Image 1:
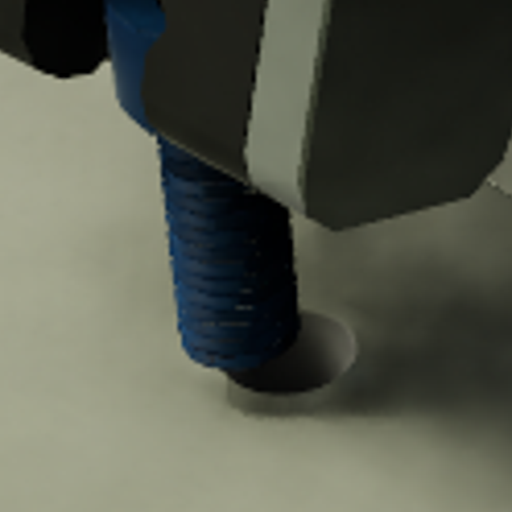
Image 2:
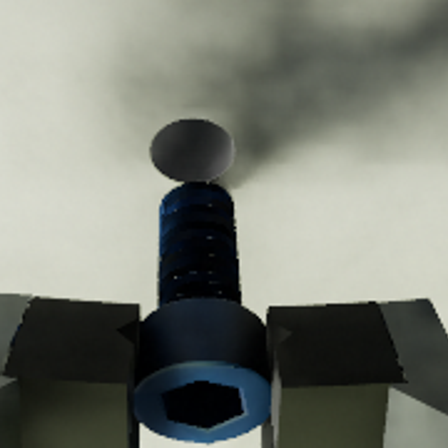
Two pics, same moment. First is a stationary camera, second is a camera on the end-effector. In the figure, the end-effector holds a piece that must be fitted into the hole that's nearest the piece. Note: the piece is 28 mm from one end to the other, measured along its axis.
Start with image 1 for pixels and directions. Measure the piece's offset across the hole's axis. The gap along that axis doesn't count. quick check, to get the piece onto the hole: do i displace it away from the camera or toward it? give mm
away from the camera, 3 mm
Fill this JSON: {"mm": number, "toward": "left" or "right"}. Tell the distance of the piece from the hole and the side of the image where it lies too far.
{"mm": 3, "toward": "left"}
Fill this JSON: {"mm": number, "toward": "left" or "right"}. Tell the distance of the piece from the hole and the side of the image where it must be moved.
{"mm": 3, "toward": "right"}
